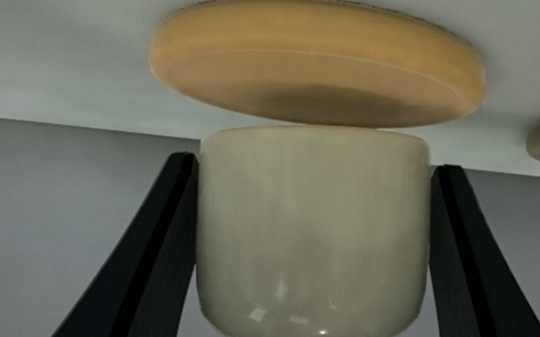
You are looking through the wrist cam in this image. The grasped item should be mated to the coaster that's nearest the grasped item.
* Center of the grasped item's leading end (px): [317, 143]
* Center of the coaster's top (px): [317, 94]
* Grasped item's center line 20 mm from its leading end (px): [313, 228]
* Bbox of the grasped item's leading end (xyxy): [202, 123, 430, 155]
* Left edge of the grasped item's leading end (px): [204, 139]
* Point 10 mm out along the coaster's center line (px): [312, 138]
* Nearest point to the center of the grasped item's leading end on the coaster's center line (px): [312, 136]
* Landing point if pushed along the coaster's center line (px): [321, 105]
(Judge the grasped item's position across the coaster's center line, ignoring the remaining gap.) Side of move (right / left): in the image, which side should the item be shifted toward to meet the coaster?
Left
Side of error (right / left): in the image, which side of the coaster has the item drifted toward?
Right
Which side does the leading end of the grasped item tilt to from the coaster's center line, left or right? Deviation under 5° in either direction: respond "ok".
ok
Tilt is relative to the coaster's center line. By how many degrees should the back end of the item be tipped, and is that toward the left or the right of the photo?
4°, toward the left.
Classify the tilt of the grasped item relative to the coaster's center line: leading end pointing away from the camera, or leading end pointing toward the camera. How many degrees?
0°
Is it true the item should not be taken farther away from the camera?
Yes
